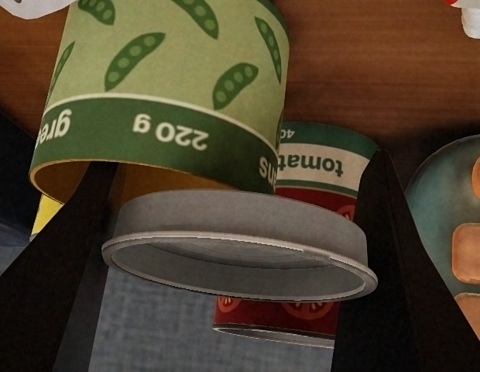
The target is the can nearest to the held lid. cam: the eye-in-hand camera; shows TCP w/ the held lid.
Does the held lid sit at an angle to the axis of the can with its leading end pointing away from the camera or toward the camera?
Away
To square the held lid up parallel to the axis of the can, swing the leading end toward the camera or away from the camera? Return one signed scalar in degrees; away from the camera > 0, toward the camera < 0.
-3
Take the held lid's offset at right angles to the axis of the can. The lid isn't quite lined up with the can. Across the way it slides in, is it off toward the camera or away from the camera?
toward
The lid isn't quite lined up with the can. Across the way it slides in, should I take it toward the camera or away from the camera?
away
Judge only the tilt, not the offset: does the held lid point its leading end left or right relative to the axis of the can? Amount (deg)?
Left, 1 degree
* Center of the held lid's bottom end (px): (241, 232)
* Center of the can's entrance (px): (152, 203)
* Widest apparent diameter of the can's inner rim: 234 px
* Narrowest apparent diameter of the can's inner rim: 60 px
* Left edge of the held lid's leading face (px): (119, 215)
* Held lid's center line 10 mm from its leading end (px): (236, 272)
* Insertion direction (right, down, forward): [0.13, -0.94, 0.30]
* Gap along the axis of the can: 7 mm
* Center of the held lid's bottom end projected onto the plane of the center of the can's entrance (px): (244, 205)
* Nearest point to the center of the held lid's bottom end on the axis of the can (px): (148, 228)
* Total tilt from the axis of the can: 3 degrees
